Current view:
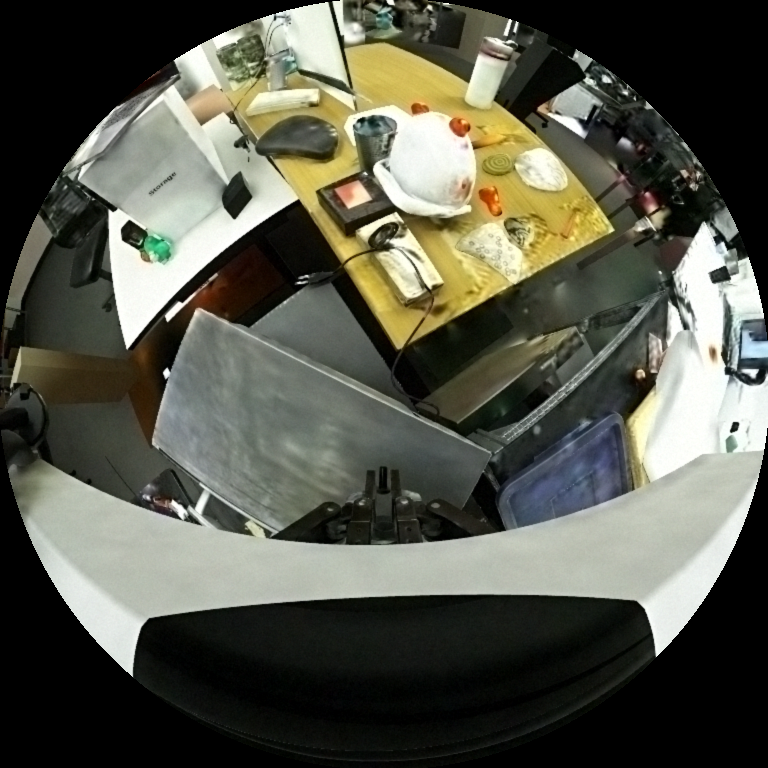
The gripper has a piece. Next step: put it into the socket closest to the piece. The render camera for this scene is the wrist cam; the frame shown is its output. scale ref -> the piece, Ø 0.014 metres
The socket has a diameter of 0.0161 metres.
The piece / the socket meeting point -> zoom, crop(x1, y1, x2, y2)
crop(290, 420, 430, 560)
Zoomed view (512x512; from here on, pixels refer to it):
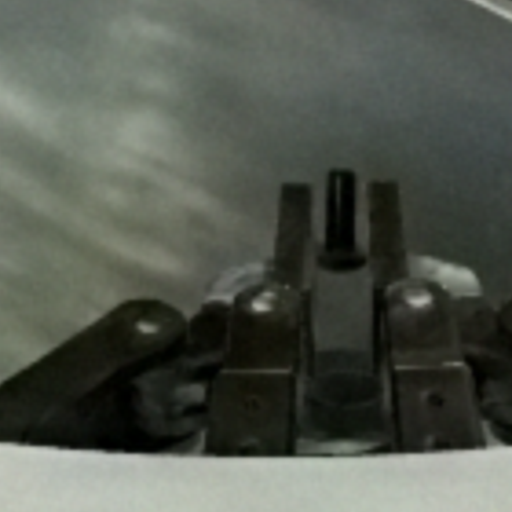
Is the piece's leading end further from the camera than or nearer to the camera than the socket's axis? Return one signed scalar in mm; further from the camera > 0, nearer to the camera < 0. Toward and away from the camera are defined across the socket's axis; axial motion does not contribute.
-9.5
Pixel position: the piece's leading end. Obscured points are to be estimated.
(339, 269)
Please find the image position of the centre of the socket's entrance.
(347, 388)
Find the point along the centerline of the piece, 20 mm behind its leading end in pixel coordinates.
(341, 178)
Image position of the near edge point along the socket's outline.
(347, 405)
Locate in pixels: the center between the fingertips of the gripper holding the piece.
(340, 222)
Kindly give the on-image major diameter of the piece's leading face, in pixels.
55 px
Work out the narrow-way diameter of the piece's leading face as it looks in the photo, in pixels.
15 px
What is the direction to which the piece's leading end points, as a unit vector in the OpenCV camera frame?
[-0.02, 0.99, -0.12]
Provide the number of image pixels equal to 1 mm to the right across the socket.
4.4
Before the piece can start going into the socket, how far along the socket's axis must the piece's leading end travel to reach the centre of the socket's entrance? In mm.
34.4 mm
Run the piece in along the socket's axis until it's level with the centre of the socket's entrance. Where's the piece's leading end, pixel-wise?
(337, 408)
